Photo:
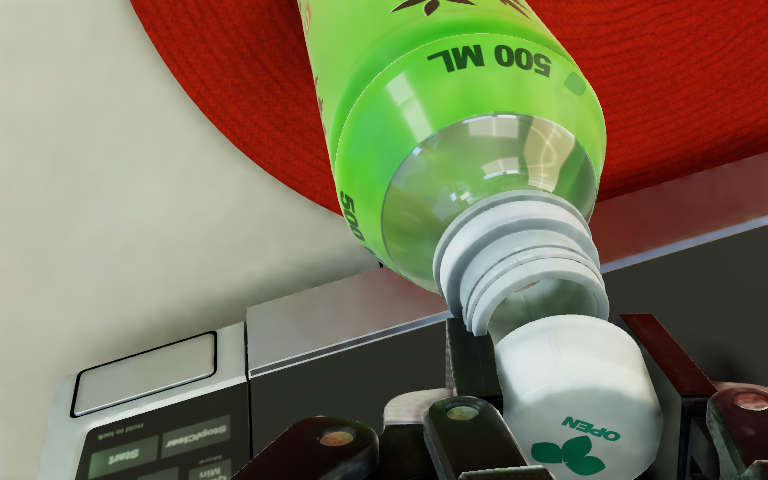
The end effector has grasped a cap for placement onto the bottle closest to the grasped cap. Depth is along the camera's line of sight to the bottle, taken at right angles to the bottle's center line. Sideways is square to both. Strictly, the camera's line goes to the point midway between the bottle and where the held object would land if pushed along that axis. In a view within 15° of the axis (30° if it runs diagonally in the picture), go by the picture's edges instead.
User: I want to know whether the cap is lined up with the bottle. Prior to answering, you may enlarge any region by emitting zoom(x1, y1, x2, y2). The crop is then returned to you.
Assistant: zoom(420, 160, 740, 480)
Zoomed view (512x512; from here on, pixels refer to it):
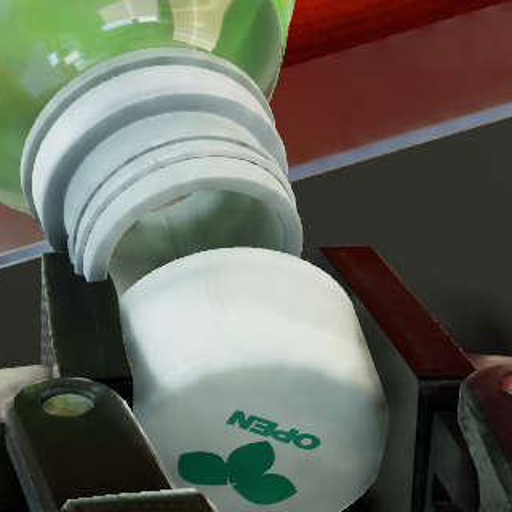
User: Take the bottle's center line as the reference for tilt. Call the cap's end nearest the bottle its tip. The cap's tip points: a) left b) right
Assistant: b
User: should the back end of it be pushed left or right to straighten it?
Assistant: right
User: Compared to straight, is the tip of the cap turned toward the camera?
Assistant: No
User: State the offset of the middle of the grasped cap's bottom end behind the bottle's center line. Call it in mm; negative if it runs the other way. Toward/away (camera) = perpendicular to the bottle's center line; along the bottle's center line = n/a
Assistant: +8.2
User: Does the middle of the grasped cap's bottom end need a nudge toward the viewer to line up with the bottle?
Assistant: yes
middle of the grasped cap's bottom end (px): (224, 341)
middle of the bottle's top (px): (196, 263)
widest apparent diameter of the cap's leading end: 263 px
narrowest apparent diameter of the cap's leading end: 186 px
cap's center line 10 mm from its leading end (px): (240, 406)
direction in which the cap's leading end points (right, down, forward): [0.00, -0.58, 0.82]
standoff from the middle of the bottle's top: 5.1 mm
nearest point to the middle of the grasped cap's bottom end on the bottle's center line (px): (210, 293)
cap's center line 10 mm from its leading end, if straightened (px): (253, 406)
